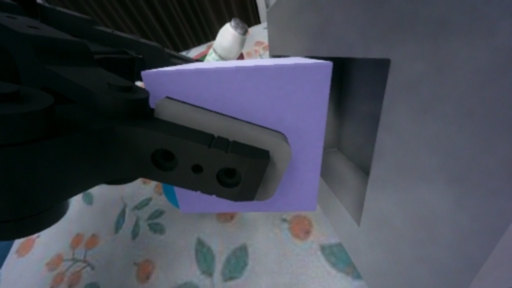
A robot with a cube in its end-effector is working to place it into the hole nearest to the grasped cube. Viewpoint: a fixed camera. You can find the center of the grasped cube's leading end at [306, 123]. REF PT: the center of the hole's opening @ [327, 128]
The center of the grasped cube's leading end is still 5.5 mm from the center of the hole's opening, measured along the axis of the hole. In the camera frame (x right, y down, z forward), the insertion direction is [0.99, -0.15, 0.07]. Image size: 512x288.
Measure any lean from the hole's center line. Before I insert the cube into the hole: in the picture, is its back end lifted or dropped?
Lifted
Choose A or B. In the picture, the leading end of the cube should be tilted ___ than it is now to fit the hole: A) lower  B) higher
B
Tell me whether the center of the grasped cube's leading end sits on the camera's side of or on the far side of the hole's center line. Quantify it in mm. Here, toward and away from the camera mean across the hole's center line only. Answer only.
far side, 7.5 mm
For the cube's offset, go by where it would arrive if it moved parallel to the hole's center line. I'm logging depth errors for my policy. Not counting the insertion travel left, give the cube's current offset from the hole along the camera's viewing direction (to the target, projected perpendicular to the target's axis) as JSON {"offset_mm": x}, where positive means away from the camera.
{"offset_mm": 7.5}
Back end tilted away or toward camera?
away
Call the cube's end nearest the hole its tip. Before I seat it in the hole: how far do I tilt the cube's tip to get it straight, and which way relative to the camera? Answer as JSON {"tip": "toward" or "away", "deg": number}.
{"tip": "away", "deg": 7}
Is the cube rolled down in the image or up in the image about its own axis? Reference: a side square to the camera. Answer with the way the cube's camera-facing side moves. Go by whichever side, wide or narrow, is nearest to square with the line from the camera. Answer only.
down
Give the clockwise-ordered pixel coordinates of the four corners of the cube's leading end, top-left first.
[298, 56], [333, 61], [316, 212], [294, 148]
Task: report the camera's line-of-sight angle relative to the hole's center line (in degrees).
65°
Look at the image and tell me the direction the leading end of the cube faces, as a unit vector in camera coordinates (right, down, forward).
[1.00, -0.03, -0.05]
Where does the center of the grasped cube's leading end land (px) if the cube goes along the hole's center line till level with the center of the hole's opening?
[318, 121]
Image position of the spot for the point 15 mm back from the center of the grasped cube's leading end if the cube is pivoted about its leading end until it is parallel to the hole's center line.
[271, 128]
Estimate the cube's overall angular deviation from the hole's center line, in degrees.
10°
